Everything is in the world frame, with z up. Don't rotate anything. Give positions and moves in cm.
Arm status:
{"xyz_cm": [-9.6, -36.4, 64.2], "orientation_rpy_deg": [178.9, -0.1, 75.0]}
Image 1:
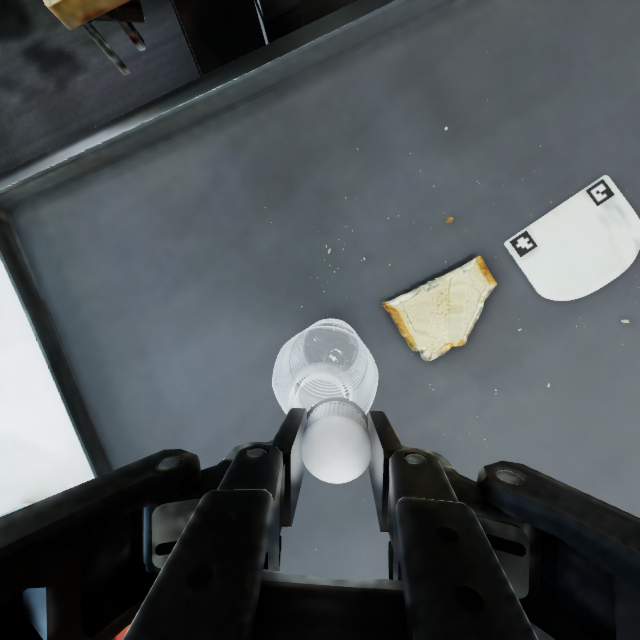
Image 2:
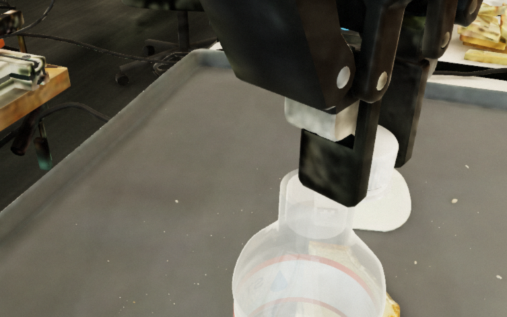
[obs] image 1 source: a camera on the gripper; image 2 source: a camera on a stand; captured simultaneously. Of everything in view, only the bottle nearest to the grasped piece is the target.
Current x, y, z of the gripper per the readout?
[-9.6, -36.4, 64.2]

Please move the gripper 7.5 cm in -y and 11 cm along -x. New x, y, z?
[-20.6, -43.9, 64.2]
